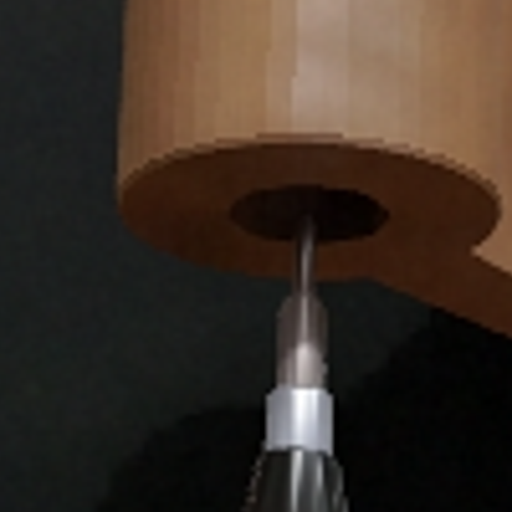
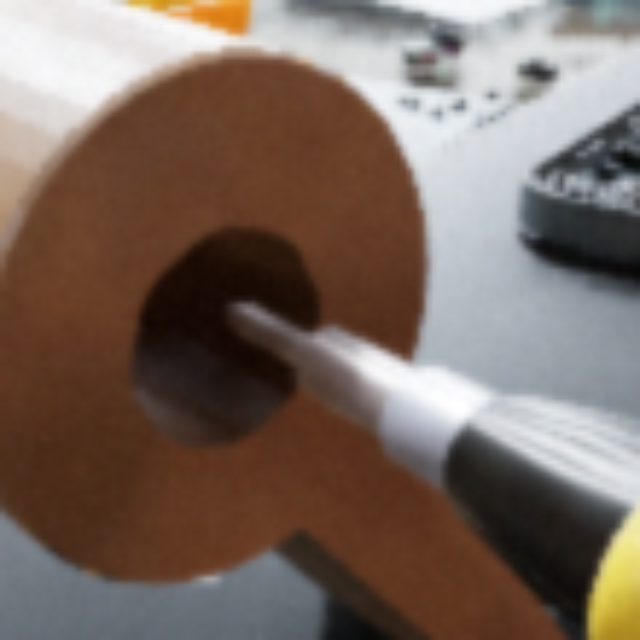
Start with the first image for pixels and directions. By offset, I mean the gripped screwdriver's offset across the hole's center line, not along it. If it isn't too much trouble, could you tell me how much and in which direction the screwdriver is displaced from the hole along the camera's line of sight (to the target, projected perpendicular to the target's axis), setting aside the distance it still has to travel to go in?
2 mm toward the camera
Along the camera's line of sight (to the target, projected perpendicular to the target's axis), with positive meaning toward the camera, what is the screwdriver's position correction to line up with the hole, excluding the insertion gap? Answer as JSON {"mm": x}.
{"mm": -2}
